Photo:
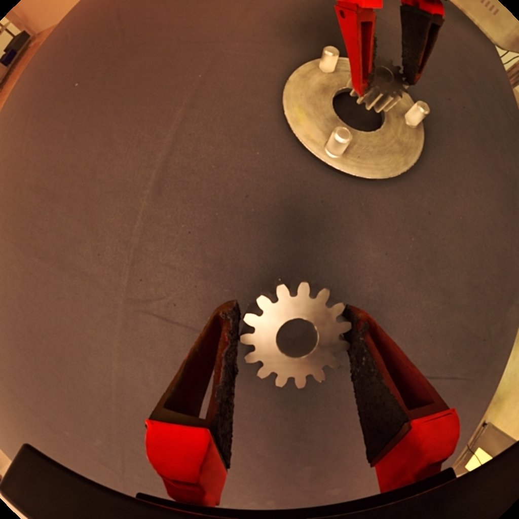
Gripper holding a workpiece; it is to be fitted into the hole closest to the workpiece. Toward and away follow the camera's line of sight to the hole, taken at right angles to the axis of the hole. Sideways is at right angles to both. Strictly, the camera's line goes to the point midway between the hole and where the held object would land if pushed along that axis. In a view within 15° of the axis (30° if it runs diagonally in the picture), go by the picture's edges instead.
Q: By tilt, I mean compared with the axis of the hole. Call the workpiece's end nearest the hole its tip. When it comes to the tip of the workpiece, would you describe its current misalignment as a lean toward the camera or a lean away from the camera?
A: Away

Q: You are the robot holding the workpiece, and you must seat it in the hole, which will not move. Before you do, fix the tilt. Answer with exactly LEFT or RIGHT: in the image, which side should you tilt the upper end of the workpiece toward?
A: LEFT

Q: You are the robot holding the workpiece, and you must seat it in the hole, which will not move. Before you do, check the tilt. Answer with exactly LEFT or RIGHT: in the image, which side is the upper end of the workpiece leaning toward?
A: RIGHT
